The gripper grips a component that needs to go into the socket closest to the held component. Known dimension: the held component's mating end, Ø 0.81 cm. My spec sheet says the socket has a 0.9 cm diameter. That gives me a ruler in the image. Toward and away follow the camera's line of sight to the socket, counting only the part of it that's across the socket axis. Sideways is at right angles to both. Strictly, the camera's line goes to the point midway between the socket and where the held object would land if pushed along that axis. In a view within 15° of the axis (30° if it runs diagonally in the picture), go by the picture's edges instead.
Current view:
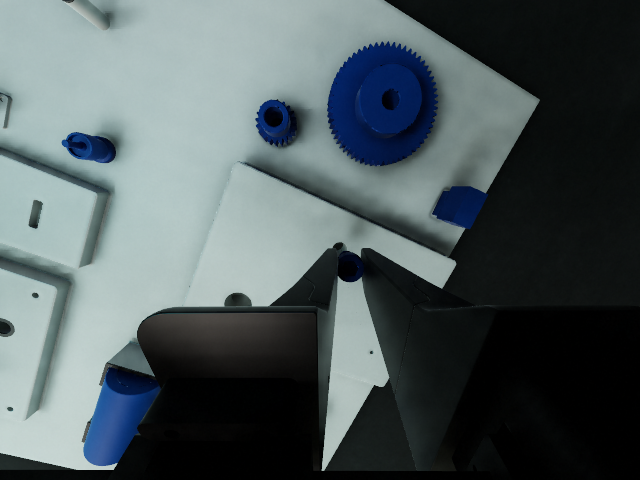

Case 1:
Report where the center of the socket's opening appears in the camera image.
[339, 249]

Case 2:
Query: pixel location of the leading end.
[346, 257]

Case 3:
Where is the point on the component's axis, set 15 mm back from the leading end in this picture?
[347, 262]

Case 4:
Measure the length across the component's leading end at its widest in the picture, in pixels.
15

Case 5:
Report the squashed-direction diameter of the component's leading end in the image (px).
14

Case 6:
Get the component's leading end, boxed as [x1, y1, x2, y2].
[338, 250, 353, 264]

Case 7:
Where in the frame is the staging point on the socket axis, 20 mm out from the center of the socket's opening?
[345, 259]

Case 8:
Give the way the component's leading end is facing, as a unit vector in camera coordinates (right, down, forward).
[0.05, -0.10, 0.99]

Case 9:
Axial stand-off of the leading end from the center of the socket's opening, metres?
0.0127 m

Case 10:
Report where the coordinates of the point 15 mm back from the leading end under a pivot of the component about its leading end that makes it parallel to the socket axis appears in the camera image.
[351, 266]

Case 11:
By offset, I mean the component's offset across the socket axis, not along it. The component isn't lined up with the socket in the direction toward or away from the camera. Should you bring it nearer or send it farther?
Nearer

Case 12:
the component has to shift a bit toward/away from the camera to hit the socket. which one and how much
toward, 2.0 mm

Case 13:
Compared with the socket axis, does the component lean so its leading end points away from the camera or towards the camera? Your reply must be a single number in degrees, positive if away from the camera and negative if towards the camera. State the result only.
10

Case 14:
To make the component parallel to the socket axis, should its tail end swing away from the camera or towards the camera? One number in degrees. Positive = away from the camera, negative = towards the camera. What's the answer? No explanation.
10

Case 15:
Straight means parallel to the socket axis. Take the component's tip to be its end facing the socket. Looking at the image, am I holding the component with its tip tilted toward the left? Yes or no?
No

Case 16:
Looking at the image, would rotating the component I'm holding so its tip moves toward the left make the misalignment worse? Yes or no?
No
